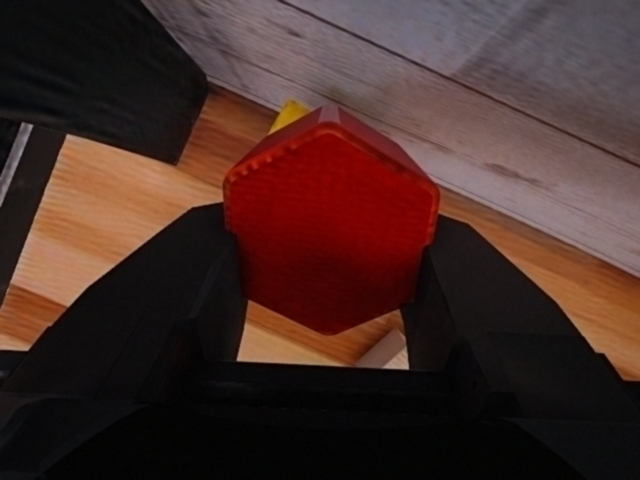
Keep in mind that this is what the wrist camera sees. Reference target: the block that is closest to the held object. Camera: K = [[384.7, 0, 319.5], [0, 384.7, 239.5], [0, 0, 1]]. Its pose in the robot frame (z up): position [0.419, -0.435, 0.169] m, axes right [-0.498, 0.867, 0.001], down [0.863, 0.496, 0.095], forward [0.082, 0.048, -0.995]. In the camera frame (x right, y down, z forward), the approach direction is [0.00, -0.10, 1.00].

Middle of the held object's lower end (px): (329, 183)
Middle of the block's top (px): (305, 165)
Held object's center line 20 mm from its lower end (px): (328, 206)
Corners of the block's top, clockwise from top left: (288, 97), (371, 146), (322, 232), (240, 184)
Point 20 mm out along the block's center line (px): (302, 157)
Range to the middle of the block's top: 11.5 cm
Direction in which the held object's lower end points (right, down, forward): [0.03, -0.40, 0.92]
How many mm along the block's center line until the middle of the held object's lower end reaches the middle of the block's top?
Unclear when looking along the axis: about 4 to 16 mm. A side view would help.
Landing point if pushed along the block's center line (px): (328, 184)
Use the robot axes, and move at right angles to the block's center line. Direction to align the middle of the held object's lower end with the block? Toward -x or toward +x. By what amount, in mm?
-x, 1.4 mm
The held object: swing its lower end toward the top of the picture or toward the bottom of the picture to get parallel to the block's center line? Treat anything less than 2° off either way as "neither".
Down
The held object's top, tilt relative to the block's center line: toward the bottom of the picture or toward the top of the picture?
Down
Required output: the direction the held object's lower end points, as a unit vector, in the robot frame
[-0.28, -0.13, -0.95]
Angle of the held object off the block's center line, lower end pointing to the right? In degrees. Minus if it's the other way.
2
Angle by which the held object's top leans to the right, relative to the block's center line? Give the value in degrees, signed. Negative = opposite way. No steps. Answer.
-2
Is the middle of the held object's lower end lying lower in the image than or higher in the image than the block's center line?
Lower
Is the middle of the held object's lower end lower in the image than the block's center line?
Yes
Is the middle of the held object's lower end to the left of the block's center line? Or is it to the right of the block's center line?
Right
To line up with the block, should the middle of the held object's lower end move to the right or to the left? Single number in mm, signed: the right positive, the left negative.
-6.8
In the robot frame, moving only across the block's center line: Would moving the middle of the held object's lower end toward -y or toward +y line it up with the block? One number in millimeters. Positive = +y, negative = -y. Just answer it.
-8.7
